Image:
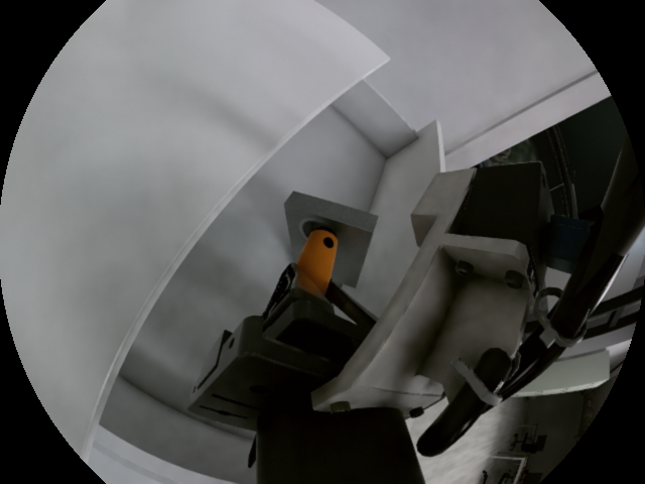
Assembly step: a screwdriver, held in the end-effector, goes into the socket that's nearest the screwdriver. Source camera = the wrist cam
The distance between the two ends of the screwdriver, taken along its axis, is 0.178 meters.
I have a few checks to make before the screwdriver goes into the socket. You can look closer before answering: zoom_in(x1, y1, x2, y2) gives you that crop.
zoom_in(250, 180, 360, 290)
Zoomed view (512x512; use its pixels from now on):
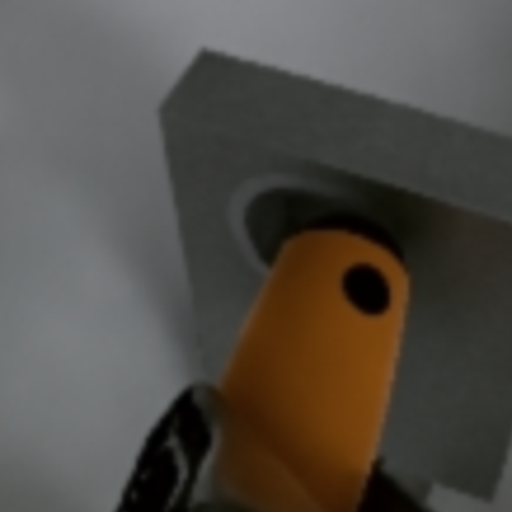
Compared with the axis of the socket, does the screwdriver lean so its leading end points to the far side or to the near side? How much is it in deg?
2 degrees to the far side
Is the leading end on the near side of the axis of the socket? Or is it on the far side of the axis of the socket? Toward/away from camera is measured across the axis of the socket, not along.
Near side
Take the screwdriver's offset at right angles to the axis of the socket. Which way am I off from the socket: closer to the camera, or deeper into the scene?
Closer to the camera.
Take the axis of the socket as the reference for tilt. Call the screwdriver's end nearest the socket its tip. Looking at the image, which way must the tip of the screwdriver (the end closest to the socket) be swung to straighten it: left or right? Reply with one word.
right
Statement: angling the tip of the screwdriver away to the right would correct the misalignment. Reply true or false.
true
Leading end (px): [353, 244]
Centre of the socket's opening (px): [317, 245]
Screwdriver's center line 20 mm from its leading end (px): [322, 339]
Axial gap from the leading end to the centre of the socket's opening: 1.6 mm
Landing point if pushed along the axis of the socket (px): [356, 237]
